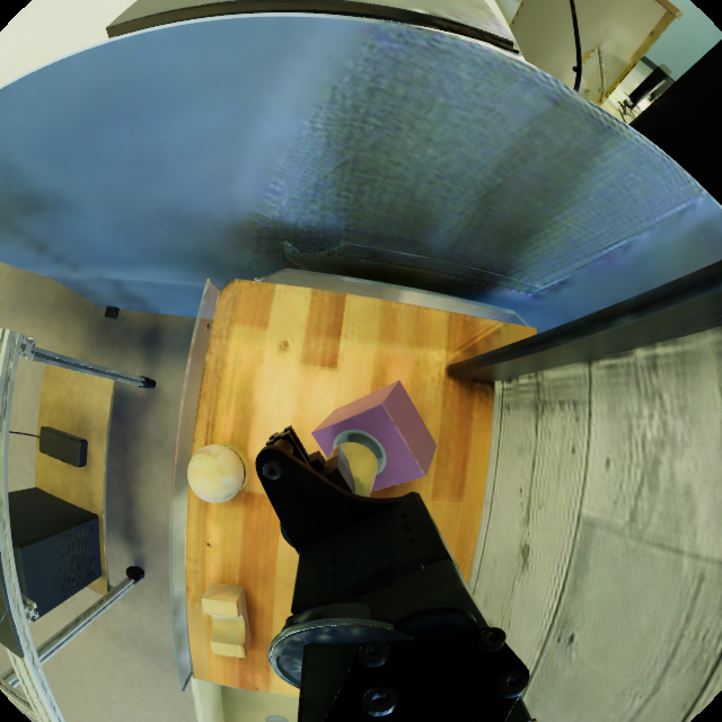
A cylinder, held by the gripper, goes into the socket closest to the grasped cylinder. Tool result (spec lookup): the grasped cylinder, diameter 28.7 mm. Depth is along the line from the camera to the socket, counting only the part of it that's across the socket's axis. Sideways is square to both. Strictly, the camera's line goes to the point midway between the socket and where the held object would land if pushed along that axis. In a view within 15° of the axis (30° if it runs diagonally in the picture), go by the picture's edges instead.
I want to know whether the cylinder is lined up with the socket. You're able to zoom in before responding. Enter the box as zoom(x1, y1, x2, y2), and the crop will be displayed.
zoom(300, 390, 420, 510)
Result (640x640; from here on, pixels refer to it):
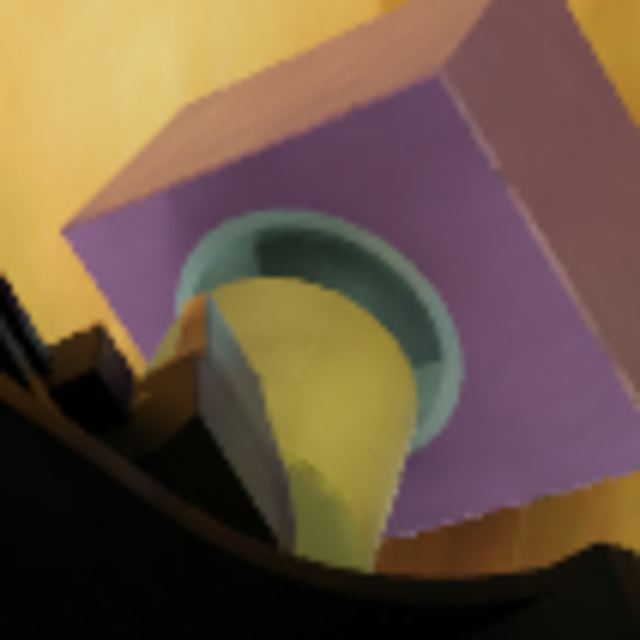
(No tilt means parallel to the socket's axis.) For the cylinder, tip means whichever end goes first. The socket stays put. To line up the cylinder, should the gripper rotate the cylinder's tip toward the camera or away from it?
Rotate the tip 9° toward the camera.
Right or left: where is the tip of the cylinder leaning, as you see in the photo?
left
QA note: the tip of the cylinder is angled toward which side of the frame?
Left
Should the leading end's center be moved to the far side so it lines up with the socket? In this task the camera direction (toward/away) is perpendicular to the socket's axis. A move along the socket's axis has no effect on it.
No
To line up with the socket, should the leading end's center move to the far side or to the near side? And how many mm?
2.3 mm to the near side
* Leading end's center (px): (285, 393)
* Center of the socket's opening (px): (315, 342)
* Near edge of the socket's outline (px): (376, 254)
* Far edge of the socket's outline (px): (260, 421)
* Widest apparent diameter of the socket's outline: 269 px
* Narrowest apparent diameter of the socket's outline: 202 px
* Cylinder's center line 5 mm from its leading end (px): (275, 417)
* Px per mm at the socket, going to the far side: 6.8
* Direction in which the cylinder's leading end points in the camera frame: [0.20, -0.25, 0.95]
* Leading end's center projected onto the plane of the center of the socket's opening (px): (310, 358)
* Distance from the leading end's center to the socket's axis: 2.4 mm
